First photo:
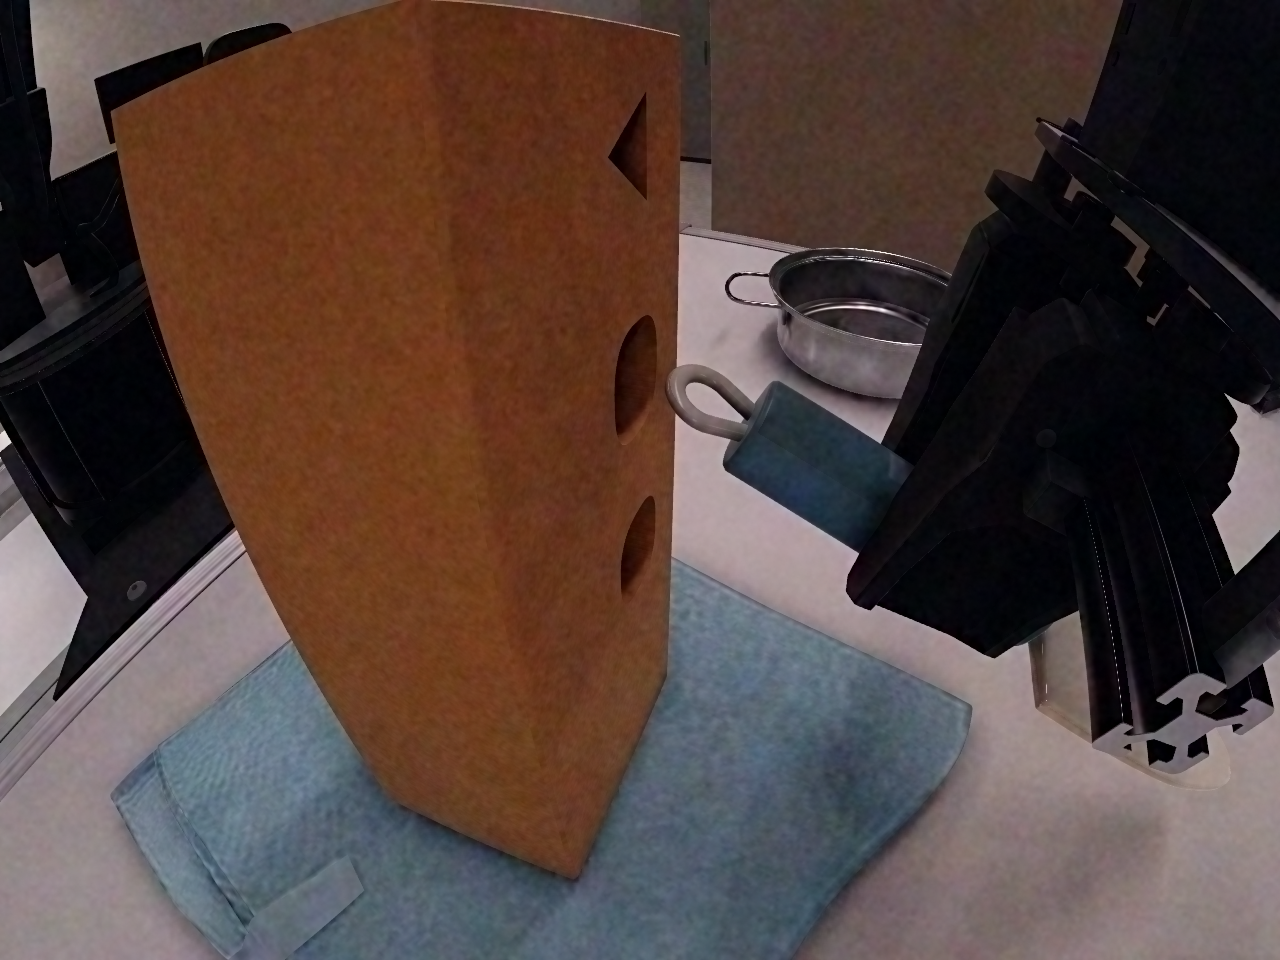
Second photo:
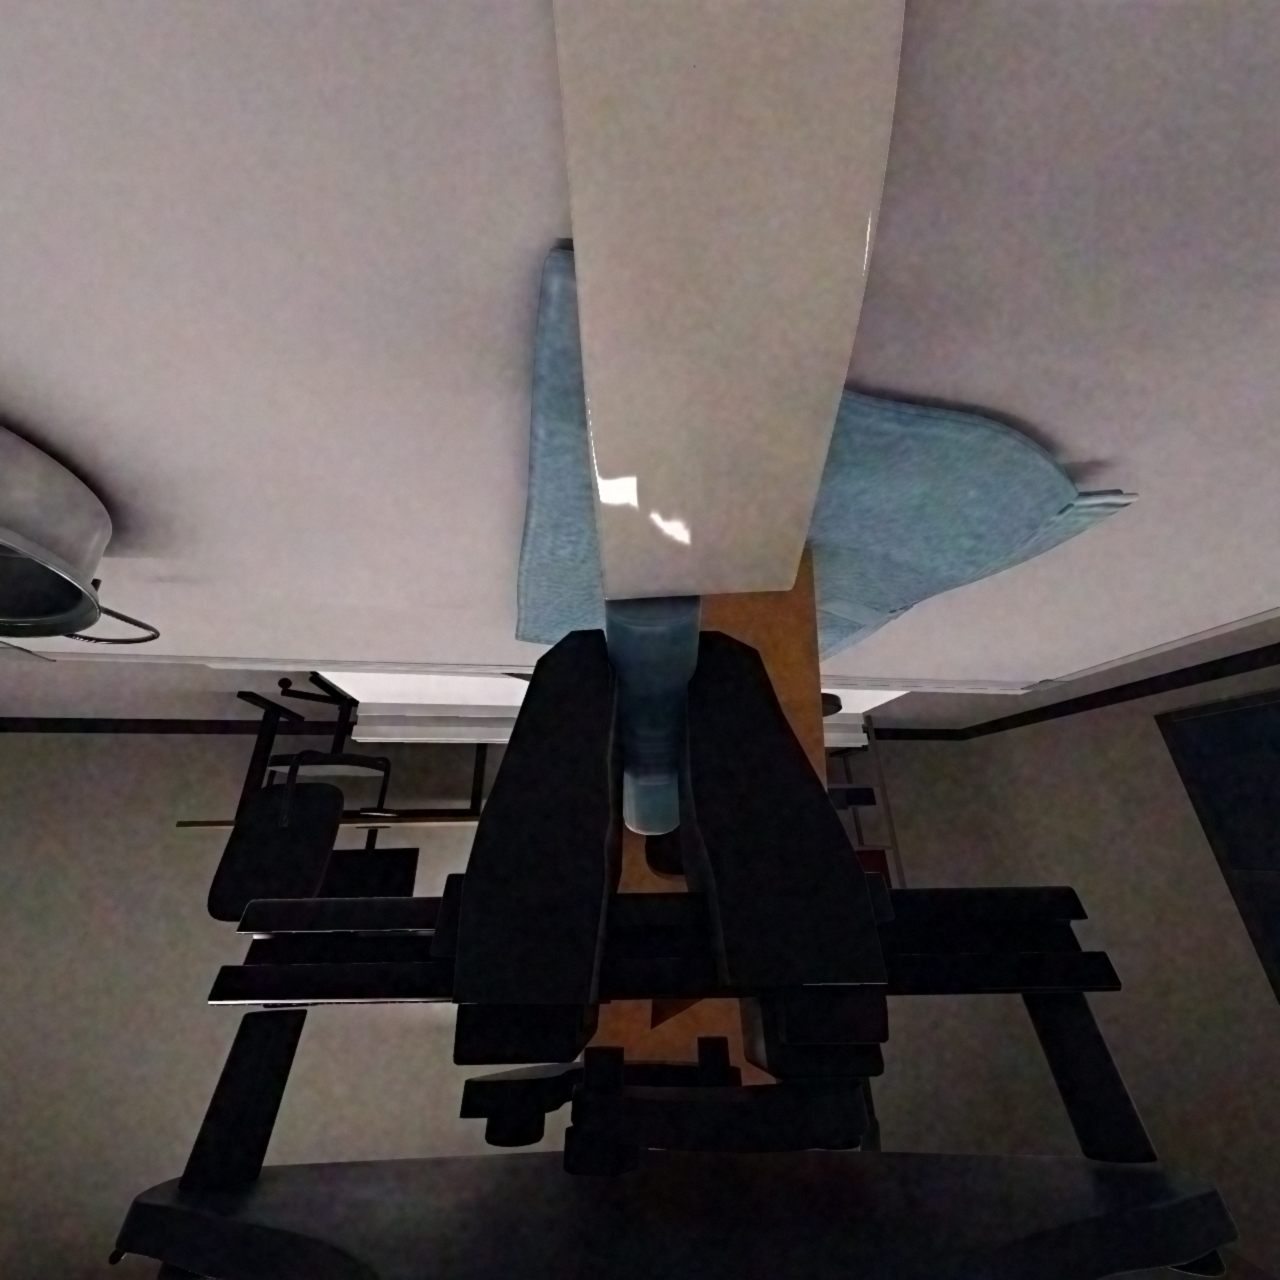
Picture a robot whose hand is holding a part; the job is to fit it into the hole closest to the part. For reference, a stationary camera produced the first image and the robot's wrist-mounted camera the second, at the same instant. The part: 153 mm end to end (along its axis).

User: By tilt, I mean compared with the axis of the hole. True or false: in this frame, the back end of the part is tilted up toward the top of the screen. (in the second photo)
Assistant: True

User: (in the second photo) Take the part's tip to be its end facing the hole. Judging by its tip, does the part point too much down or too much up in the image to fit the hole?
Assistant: down

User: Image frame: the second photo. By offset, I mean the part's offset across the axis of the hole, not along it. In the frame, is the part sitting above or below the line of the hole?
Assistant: Above

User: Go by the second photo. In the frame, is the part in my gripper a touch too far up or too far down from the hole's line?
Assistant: up

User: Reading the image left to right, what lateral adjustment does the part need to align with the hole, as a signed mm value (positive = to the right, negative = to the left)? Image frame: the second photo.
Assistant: +6.0 mm

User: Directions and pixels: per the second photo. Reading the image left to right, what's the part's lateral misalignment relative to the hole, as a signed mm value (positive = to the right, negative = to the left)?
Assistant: -6.0 mm
